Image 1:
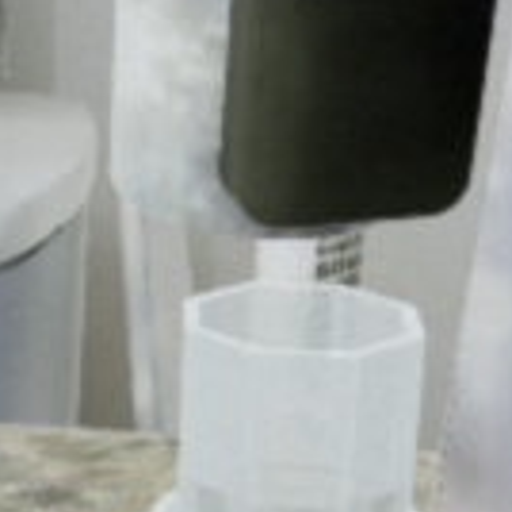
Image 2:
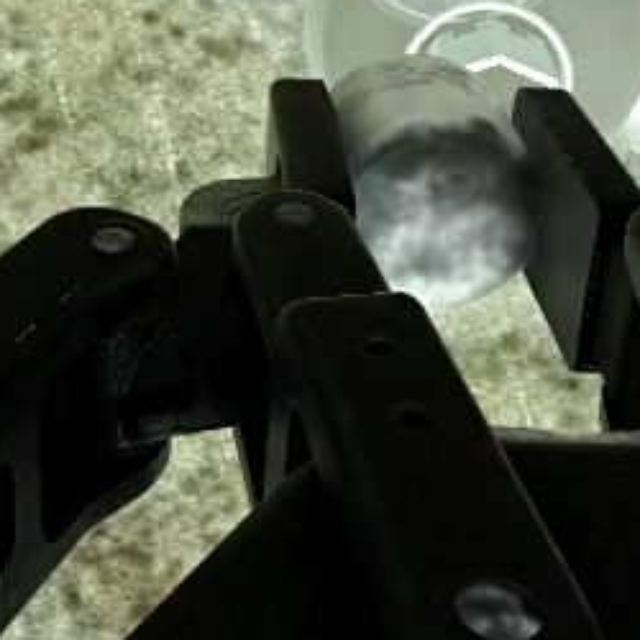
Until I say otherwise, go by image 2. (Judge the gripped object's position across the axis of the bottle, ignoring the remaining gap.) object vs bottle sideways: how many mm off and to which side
12 mm, left
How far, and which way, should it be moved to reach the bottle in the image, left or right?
12 mm right
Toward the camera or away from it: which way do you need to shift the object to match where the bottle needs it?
Away
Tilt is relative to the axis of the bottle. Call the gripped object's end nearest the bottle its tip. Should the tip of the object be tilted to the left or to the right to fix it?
The tip should be tilted to the right.
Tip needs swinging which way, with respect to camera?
Away from the camera.
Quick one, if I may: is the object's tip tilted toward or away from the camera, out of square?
Toward
